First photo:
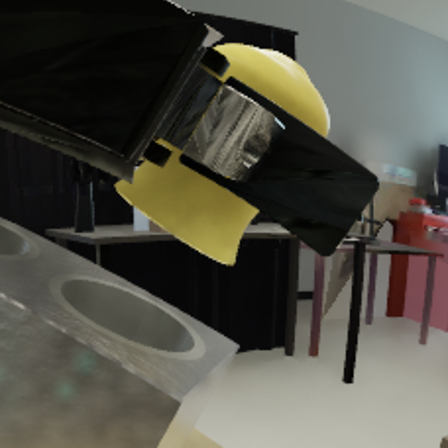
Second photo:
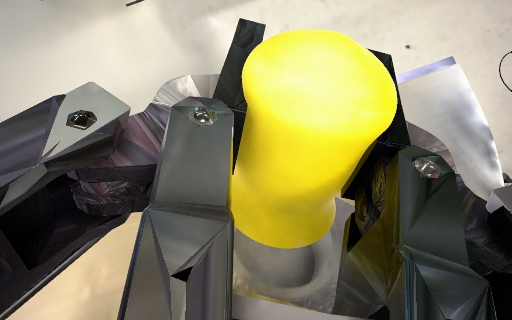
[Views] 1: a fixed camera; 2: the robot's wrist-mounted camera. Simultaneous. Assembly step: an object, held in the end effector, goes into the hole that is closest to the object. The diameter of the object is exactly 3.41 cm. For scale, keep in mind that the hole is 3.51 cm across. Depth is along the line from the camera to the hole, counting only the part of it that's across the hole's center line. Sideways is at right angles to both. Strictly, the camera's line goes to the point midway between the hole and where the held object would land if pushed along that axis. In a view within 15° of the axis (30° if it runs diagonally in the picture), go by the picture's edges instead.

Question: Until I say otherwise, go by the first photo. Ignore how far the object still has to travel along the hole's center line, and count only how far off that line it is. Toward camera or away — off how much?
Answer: 6.4 mm away from the camera.
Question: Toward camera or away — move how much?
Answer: 6.4 mm toward the camera.
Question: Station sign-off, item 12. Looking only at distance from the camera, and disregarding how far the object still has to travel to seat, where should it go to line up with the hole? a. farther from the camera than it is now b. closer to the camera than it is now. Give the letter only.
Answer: b
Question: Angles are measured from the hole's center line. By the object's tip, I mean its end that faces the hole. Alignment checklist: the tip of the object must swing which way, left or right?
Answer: right
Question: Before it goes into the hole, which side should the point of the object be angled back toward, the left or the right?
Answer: It should be angled back toward the right.
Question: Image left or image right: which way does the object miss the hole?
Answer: Image right
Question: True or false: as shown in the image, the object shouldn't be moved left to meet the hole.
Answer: False
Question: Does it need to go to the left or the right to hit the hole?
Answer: left
